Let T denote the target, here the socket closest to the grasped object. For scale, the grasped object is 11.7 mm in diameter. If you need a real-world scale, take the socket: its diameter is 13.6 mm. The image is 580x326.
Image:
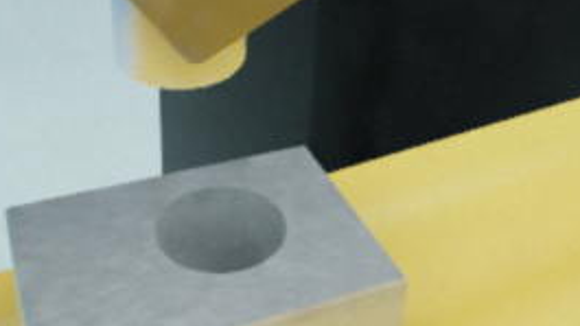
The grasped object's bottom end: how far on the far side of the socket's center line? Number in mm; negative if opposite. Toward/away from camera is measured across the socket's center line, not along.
-0.7
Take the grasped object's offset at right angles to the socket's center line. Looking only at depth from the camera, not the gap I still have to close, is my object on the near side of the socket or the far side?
It's on the near side.
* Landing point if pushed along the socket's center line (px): (183, 233)
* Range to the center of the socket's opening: 8.7 cm
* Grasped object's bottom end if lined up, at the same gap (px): (223, 53)
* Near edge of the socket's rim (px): (222, 273)
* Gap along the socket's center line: 20.5 mm
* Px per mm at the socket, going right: 9.7
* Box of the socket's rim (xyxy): [155, 186, 286, 273]
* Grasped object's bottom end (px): (180, 57)
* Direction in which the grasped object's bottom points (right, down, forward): [-0.07, 0.88, 0.47]
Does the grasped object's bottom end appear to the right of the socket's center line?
No
